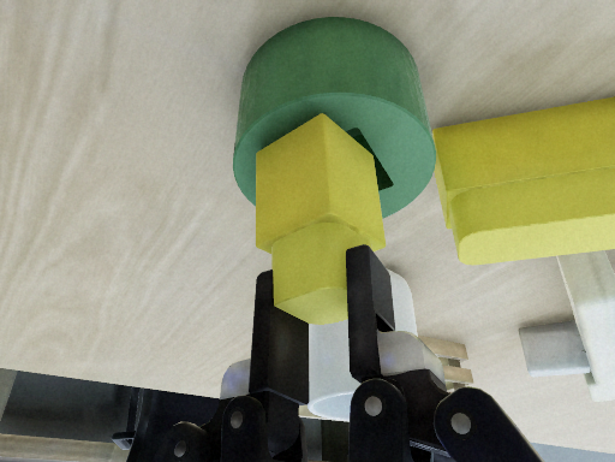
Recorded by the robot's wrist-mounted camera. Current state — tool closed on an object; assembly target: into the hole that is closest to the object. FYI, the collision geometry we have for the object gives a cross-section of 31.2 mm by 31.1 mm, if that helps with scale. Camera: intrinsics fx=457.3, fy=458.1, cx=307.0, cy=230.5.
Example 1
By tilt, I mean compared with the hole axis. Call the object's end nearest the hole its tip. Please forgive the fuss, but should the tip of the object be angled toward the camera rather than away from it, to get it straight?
No
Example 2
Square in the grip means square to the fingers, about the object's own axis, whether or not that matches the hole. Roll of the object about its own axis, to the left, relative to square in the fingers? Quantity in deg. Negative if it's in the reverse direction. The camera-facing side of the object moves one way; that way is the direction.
11
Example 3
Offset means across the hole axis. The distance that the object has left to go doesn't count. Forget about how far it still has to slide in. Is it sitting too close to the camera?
Yes
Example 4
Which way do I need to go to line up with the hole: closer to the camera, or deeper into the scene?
Deeper into the scene.
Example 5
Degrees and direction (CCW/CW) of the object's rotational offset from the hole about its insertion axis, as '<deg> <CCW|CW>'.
11 CCW
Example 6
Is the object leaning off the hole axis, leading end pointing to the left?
yes
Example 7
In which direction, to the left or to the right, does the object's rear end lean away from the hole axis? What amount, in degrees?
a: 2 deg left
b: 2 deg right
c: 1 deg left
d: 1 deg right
b
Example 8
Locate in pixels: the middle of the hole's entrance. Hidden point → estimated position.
(333, 174)
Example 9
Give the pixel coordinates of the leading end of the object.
(315, 154)
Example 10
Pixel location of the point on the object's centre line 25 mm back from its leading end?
(319, 213)
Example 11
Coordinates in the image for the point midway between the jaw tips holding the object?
(322, 271)
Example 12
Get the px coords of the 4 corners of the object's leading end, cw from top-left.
(254, 153), (322, 111), (374, 155), (309, 188)
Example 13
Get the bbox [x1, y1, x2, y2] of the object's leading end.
[254, 111, 374, 188]
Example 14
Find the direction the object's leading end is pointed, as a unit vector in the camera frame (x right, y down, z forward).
[-0.05, -0.88, 0.48]
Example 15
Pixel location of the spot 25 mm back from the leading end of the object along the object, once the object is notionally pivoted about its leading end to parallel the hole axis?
(316, 209)
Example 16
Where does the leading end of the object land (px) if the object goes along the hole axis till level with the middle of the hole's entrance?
(315, 150)
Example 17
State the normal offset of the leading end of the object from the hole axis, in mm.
15
